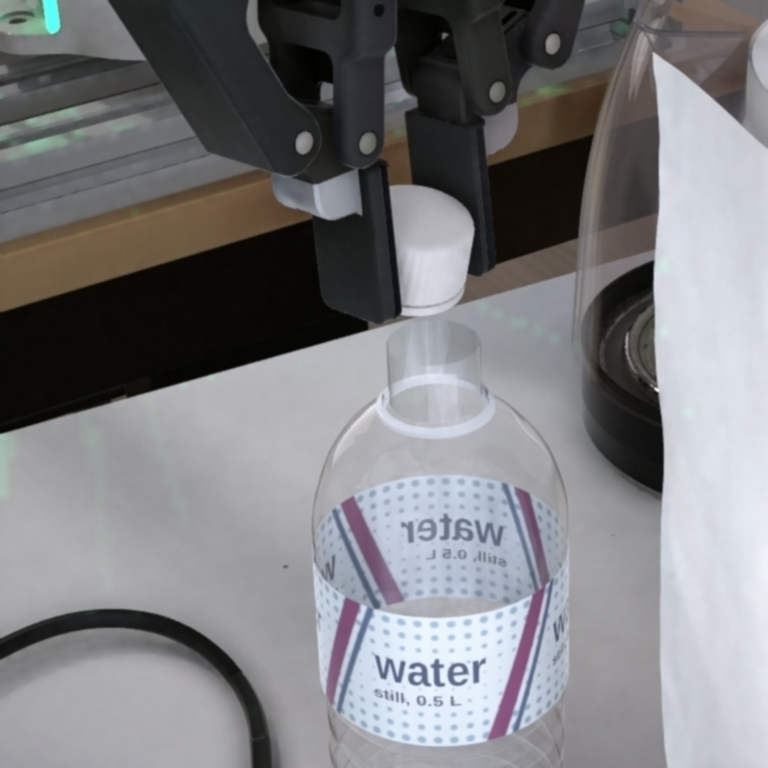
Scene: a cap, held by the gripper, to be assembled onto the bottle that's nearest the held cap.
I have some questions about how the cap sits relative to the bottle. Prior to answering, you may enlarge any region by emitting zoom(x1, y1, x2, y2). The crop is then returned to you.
zoom(350, 170, 610, 430)
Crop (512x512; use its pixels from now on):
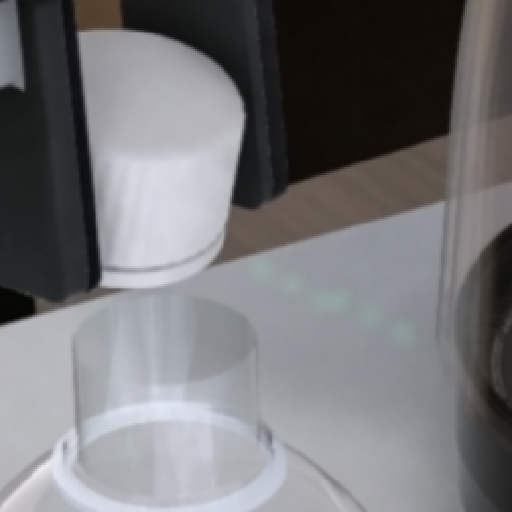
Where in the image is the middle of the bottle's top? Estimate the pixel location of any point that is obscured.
(163, 338)
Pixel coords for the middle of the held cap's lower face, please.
(110, 215)
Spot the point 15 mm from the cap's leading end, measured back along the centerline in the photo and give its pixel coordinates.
(127, 113)
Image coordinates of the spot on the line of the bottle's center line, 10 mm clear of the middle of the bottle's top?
(161, 265)
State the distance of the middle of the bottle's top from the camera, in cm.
57.0 cm
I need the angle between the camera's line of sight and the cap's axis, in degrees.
53°
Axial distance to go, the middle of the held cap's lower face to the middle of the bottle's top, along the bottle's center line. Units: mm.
15 mm
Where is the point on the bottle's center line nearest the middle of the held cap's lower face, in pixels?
(160, 227)
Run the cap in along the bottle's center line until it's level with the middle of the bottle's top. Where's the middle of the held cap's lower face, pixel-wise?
(114, 327)
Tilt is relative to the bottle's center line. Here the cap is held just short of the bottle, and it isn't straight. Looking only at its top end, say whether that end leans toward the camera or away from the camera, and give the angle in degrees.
Toward the camera, 10°
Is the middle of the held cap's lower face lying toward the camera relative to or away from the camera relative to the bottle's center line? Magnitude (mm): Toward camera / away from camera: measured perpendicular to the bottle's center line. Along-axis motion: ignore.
away, 3 mm
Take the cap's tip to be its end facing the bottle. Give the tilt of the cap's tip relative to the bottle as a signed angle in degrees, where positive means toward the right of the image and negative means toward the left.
-10°
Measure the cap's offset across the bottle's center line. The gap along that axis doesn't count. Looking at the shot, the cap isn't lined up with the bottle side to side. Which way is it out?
Left
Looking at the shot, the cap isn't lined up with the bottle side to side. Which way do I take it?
Right
